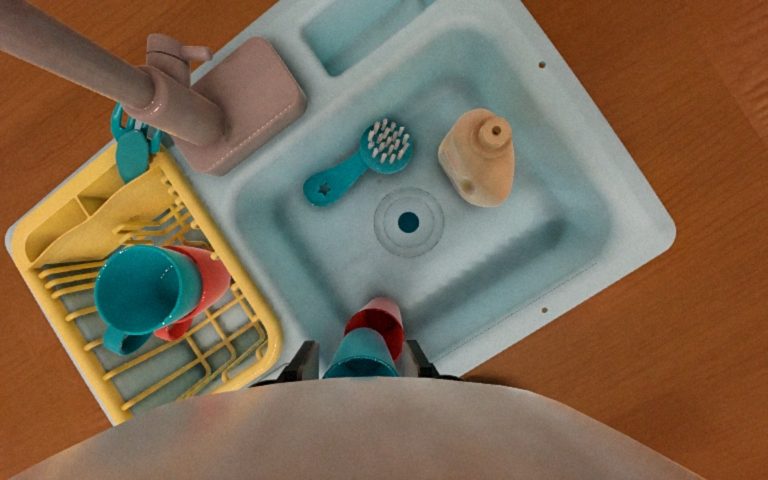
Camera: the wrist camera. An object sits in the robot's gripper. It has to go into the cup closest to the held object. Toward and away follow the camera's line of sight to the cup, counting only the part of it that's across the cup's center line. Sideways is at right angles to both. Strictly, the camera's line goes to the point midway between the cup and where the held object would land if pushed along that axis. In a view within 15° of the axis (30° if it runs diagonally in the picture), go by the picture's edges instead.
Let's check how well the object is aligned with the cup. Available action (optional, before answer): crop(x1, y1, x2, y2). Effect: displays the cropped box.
crop(290, 250, 440, 400)
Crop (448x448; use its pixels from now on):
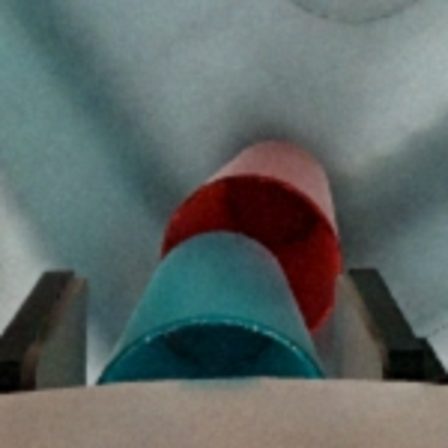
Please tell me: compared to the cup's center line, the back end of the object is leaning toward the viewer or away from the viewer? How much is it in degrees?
3 deg toward
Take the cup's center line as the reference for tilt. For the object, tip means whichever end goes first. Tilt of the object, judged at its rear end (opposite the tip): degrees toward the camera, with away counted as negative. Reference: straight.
3°
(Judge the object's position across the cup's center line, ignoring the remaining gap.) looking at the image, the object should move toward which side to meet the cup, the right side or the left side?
the right side
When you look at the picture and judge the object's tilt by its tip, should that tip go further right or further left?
The tip should go further right.
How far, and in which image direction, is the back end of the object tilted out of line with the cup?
8° to the right
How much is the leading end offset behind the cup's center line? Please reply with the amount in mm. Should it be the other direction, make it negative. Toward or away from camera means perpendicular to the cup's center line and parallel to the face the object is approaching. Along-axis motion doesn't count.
8.0
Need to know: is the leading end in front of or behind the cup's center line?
behind
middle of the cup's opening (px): [250, 265]
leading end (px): [219, 299]
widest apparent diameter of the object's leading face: 142 px
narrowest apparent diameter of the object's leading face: 137 px
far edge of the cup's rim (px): [219, 343]
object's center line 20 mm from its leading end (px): [217, 343]
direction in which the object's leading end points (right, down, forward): [-0.05, -0.04, 1.00]
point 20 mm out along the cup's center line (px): [236, 304]
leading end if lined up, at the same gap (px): [247, 273]
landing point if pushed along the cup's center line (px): [223, 291]
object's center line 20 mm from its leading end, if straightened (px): [201, 343]
